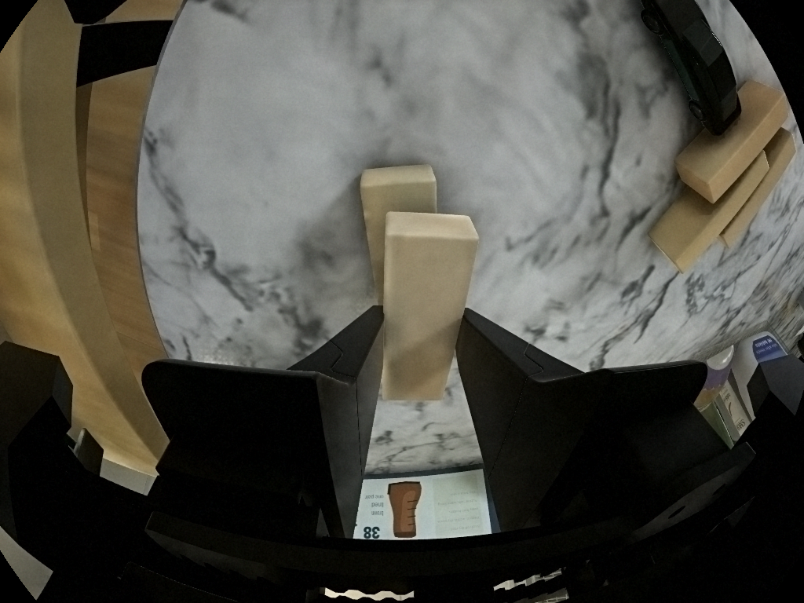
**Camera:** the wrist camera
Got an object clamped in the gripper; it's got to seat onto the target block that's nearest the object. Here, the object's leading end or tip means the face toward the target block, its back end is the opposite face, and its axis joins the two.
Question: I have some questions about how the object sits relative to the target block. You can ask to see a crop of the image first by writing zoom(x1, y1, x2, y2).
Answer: zoom(220, 150, 580, 510)
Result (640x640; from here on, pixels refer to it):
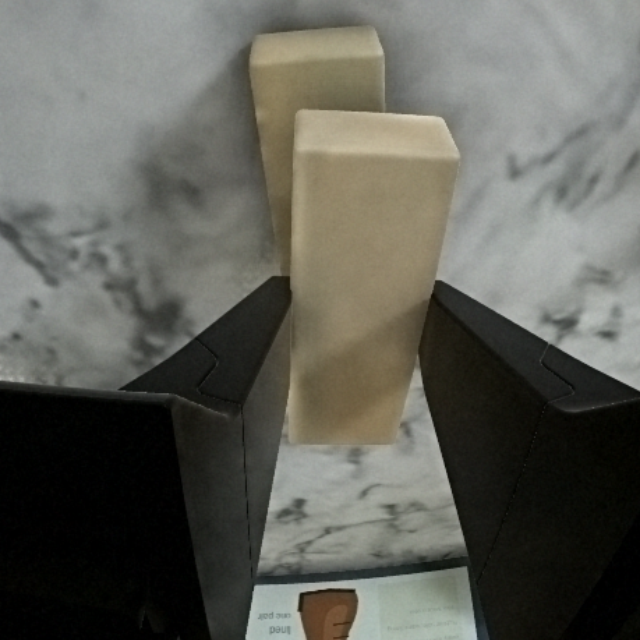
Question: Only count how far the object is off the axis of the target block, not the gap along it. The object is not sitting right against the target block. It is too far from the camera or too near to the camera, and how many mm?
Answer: Too far from the camera, by 7 mm.
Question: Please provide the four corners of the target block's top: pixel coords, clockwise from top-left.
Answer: (245, 62), (386, 50), (387, 331), (291, 339)
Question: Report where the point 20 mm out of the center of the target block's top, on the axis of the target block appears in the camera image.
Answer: (334, 287)
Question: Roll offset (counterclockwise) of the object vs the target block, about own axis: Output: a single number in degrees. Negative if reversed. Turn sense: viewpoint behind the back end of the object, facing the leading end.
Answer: -7
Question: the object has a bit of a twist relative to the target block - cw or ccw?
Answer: cw
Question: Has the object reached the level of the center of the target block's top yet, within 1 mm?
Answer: no
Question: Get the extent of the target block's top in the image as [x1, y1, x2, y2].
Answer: [245, 50, 387, 339]
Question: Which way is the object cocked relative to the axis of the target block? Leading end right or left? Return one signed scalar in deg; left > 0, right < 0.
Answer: -1
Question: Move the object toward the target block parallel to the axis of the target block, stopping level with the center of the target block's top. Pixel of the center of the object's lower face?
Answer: (348, 243)
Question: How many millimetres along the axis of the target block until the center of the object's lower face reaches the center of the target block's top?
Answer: 12 mm
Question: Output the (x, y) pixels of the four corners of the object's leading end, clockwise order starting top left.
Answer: (295, 107), (444, 115), (389, 398), (289, 396)
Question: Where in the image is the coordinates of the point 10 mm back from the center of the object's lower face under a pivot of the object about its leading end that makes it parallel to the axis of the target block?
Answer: (357, 319)
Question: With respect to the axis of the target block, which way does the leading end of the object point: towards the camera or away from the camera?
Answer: away
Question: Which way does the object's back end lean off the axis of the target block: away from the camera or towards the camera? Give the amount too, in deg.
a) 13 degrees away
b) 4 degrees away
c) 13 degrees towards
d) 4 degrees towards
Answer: d
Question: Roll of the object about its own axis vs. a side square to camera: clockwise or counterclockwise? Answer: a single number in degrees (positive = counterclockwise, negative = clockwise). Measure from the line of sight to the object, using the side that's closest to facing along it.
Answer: -9
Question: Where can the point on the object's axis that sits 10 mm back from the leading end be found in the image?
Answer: (356, 317)
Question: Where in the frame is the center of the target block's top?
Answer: (330, 220)
